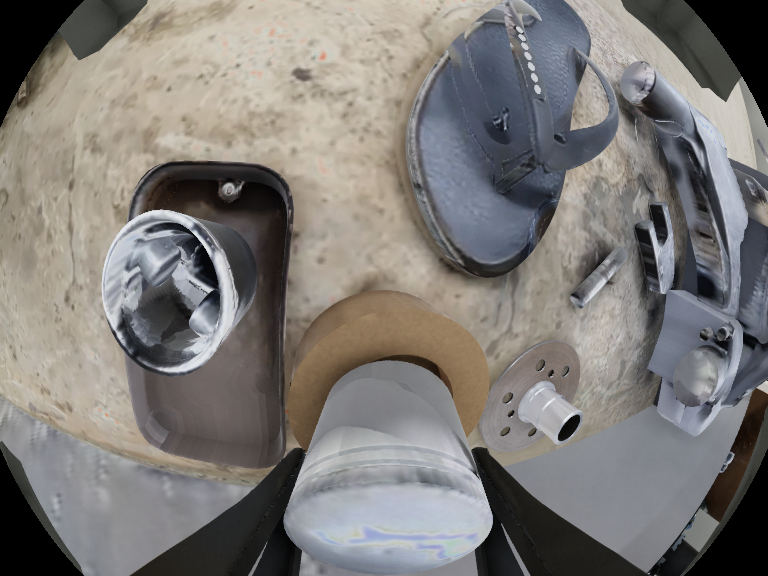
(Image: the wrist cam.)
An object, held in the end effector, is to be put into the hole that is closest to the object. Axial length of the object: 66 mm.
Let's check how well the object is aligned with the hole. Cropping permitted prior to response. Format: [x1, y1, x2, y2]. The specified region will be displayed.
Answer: [260, 226, 610, 576]
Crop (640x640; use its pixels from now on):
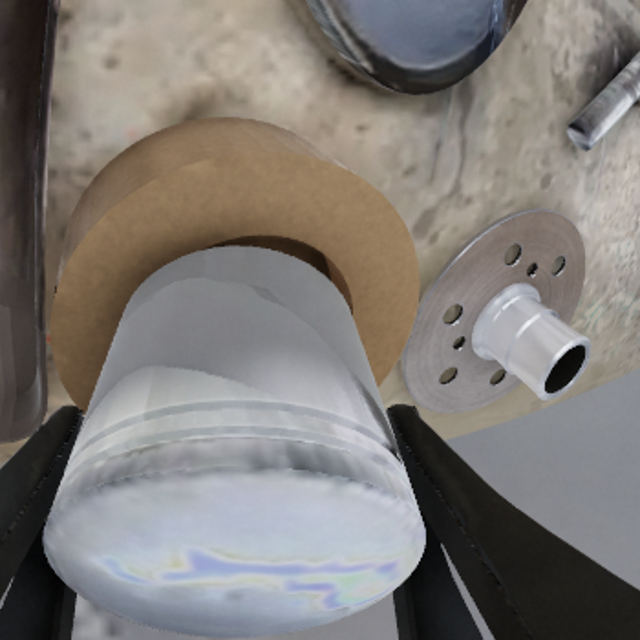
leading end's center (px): [237, 352]
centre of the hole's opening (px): [249, 339]
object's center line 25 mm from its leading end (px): [238, 425]
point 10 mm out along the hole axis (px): [259, 362]
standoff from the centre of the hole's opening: 8.5 mm
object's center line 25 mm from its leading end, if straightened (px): [264, 421]
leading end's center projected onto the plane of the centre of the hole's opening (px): [229, 332]
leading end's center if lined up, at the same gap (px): [257, 358]
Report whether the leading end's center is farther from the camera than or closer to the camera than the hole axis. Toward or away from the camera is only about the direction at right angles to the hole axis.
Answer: closer
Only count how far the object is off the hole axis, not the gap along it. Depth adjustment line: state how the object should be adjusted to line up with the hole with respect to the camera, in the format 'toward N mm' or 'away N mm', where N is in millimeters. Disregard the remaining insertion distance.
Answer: away 4.4 mm
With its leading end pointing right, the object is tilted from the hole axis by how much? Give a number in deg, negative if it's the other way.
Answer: +12
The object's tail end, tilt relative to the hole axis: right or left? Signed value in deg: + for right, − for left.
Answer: -12
